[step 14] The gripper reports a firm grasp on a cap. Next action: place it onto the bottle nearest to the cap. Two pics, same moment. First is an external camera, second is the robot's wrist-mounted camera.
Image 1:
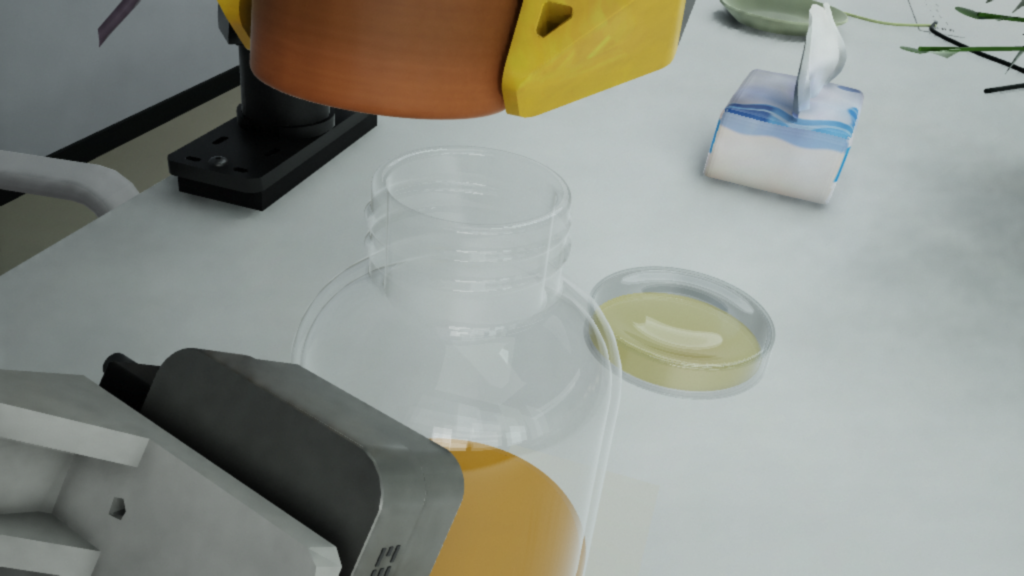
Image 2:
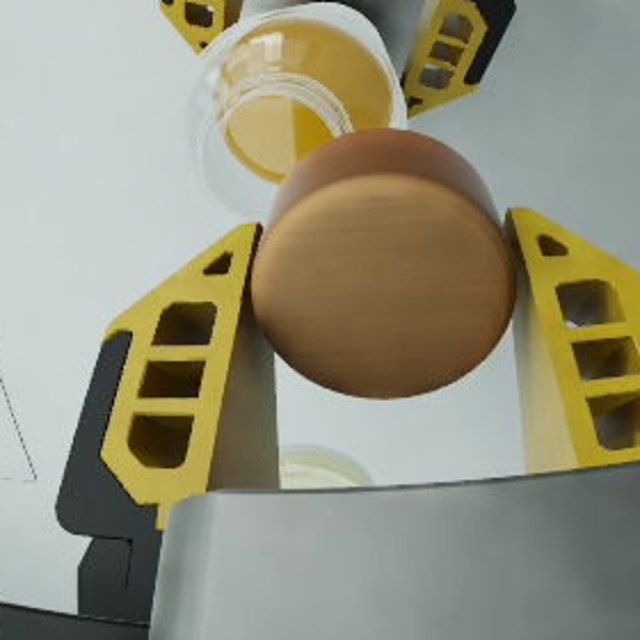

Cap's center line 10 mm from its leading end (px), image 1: (389, 32)
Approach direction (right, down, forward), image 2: [-0.04, -0.31, 0.95]
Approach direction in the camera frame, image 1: [-0.10, 0.85, 0.51]
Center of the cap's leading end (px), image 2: (382, 234)
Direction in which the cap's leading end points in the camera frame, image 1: [-0.16, 0.90, 0.40]
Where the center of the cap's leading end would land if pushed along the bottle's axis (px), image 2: (381, 220)
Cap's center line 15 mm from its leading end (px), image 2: (383, 270)
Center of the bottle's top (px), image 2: (271, 163)
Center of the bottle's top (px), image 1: (473, 182)
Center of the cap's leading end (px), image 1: (383, 86)
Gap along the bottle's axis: 9 mm
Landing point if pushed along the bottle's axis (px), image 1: (382, 129)
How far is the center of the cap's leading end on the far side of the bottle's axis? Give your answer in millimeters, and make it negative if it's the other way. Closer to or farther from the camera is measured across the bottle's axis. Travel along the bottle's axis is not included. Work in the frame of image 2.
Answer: 9
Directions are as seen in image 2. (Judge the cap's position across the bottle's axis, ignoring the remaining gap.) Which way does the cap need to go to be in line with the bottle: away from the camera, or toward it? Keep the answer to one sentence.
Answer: It needs to go toward the camera.
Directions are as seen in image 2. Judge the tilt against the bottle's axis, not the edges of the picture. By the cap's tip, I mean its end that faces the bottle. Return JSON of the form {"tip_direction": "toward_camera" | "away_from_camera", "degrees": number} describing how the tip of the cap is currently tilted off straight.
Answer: {"tip_direction": "toward_camera", "degrees": 8}
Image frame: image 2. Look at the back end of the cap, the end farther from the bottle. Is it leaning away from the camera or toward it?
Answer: Away
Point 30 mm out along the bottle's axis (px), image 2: (250, 204)
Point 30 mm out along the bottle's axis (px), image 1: (487, 10)
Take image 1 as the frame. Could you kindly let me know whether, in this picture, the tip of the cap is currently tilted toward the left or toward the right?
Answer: The tip is tilted toward the left.
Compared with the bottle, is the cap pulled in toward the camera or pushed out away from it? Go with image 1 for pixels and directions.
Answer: Pushed out
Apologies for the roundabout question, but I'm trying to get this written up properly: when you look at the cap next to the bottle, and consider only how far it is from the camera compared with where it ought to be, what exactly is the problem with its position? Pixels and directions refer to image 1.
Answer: It's too far from the camera
